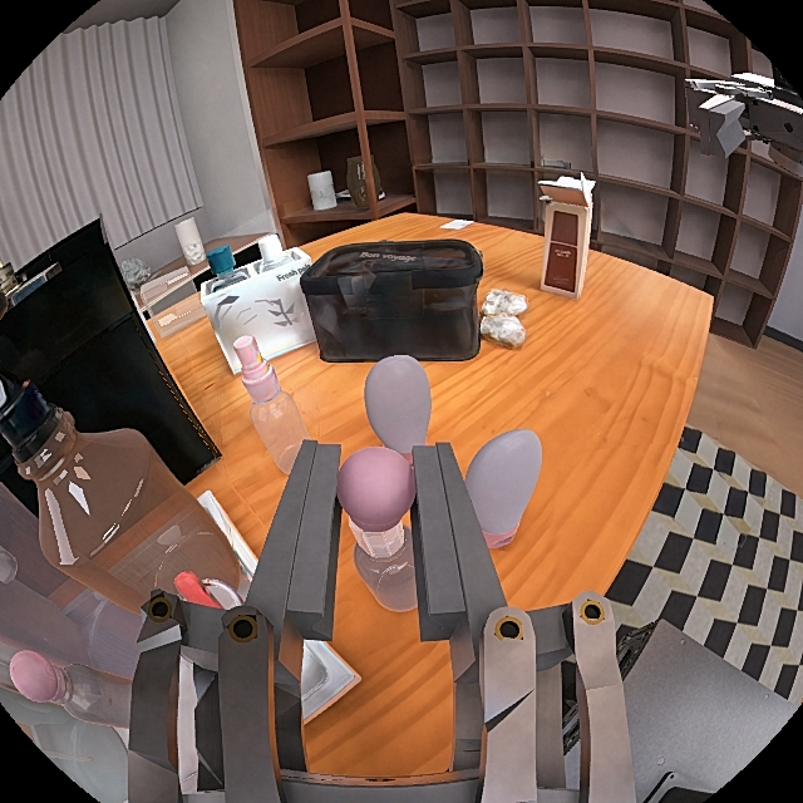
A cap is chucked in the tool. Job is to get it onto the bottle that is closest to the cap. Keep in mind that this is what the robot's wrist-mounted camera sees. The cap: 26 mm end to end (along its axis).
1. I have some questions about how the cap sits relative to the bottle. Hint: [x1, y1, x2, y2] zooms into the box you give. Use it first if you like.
[300, 420, 430, 550]
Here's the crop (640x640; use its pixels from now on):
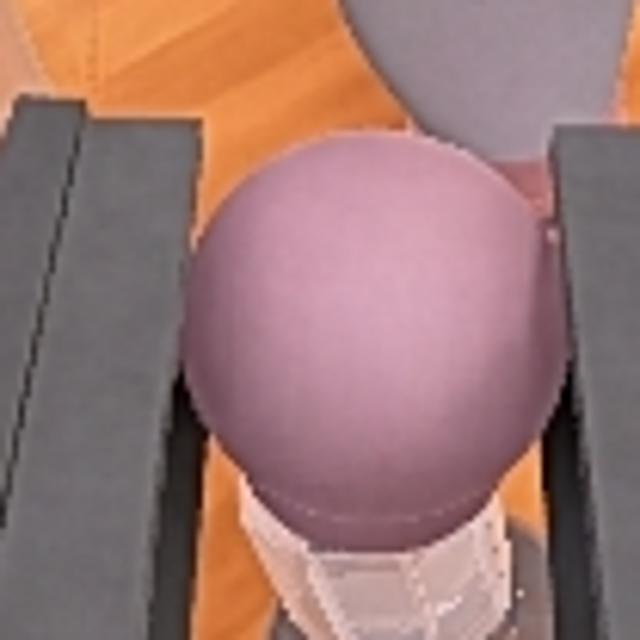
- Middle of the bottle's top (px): (356, 458)
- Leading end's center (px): (373, 438)
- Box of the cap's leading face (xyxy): [236, 330, 510, 556]
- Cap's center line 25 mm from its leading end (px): (376, 203)
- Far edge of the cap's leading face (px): (335, 333)
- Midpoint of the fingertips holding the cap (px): (375, 257)
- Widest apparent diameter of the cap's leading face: 274 px
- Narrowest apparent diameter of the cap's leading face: 226 px
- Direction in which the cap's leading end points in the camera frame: [-0.06, 0.78, 0.62]
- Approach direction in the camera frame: [0.11, 0.73, 0.67]
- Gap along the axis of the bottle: 2.7 mm
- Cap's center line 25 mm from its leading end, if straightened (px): (302, 226)
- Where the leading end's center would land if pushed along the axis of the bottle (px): (379, 457)

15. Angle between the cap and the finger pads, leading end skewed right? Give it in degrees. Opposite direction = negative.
0

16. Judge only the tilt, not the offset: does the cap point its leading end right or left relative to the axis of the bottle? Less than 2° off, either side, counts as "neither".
Left

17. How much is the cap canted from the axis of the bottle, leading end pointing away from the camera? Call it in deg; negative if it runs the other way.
0

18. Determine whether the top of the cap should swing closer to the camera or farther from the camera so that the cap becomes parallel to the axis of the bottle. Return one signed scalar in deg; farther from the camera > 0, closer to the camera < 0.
0
